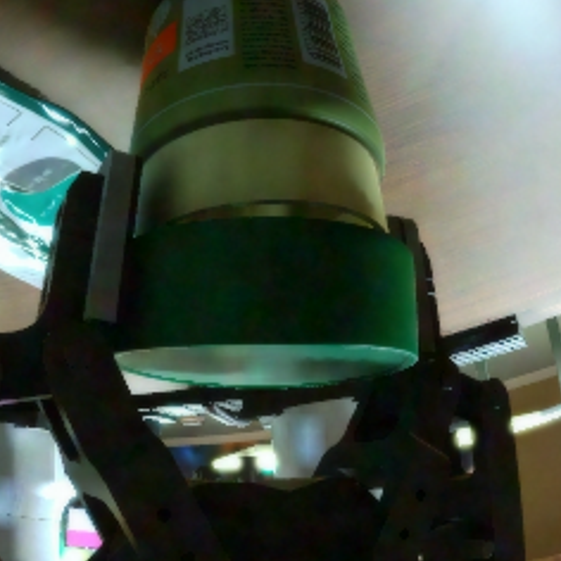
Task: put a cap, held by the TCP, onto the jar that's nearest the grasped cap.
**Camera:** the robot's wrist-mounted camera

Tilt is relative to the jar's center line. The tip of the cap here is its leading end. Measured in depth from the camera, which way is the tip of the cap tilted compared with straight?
Toward the camera
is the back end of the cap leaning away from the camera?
yes
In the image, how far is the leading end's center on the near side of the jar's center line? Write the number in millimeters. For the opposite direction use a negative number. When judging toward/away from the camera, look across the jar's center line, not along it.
4.1
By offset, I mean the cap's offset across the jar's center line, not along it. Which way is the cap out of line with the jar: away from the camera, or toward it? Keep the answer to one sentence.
It is out of line toward the camera.
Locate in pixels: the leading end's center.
(262, 275)
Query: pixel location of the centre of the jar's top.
(262, 265)
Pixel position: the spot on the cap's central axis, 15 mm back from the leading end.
(261, 339)
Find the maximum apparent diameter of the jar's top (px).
257
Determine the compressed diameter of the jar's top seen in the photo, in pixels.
107
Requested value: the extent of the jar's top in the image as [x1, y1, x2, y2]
[133, 199, 390, 308]
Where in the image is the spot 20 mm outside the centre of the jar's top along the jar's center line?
(266, 344)
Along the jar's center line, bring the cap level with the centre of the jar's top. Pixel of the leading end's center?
(261, 258)
